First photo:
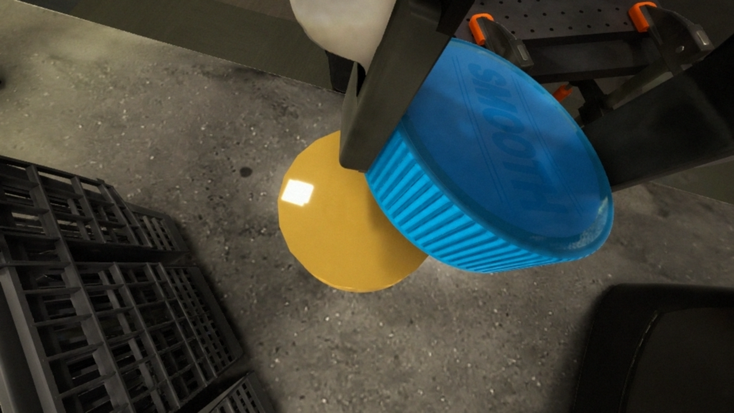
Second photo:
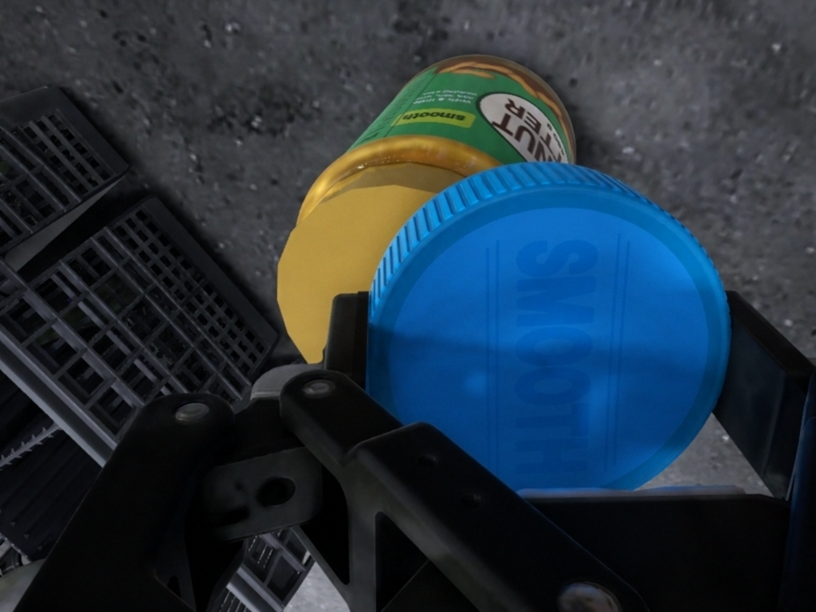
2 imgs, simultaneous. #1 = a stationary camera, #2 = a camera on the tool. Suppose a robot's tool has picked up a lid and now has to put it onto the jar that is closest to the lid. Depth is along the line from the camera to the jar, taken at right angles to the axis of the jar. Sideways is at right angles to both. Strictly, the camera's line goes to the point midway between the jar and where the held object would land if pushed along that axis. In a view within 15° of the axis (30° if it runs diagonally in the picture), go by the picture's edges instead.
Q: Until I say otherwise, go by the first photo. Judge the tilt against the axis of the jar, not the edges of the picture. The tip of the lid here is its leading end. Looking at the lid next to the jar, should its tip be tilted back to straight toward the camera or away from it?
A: Its tip should be tilted back away from the camera.
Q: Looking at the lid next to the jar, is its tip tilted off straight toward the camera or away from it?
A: Its tip is tilted off toward the camera.
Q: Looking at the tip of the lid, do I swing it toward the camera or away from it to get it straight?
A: Away
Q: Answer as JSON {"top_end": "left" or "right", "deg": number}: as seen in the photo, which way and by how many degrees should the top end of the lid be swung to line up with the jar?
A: {"top_end": "left", "deg": 8}
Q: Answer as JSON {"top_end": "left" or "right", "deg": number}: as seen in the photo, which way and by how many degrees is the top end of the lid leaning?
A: {"top_end": "right", "deg": 8}
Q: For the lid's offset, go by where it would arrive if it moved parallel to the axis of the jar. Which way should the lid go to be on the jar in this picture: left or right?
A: left
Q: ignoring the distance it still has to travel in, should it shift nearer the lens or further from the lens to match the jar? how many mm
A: nearer the lens, 24.6 mm
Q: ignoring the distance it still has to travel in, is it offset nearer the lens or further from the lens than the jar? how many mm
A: further from the lens, 24.6 mm
